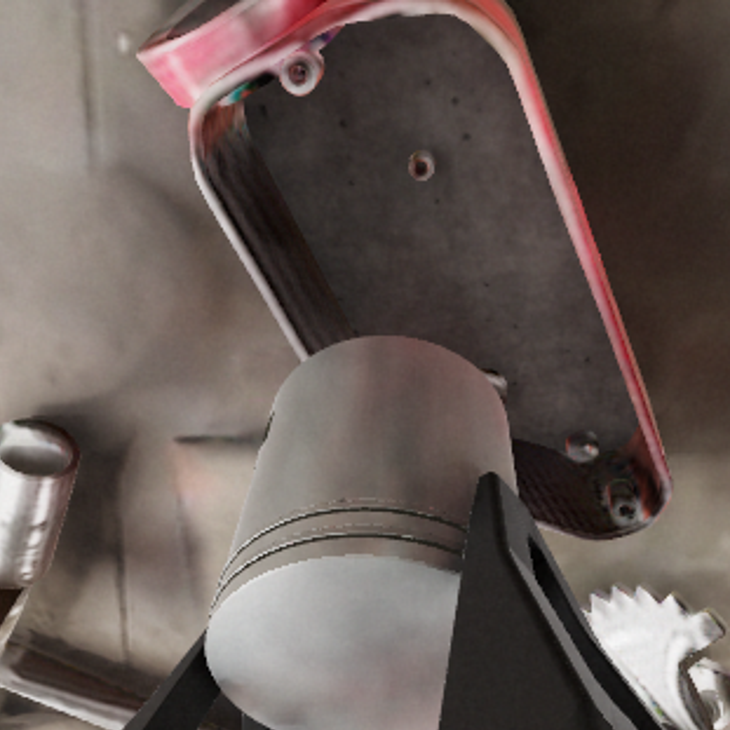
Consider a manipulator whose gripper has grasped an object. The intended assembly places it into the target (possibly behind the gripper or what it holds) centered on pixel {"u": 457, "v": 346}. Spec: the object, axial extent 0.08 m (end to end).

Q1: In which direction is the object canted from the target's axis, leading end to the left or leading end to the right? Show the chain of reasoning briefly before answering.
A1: Leading end at (388, 438)
50 mm back along its center line: (378, 577)
If it were straight, that would be at (365, 578)
The difference has a component of 13.1 px to the right
At about 4.44 px/mm, that's 13.1 / 4.44 = 3.0 mm
Its back end leans asin(3.0 / 50) = 3° that way, so its leading end points to the left
So: left
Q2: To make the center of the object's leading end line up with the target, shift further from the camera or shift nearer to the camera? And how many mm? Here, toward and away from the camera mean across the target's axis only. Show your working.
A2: Leading end at (388, 438), target at (457, 346)
Gap along the axis ≈ 24.8 mm
Pushed straight in, it lands at (397, 387)
Its miss has a component of 47.4 px further from the camera
Scale that way ≈ 2.79 px/mm
Offset = 47.4 / 2.79 = 17.0 mm
So: nearer, 17.0 mm
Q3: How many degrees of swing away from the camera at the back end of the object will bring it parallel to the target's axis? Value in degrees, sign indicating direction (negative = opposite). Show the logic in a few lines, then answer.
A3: If it were straight, the object would be seen about 40° from end-on
It's seen about 39° from end-on
Its back end leans 40 - 39 = 1° nearer to the camera, so its leading end points further from the camera
So: 1
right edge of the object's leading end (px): (506, 447)
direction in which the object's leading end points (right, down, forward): [0.04, -0.61, 0.79]
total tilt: 3°
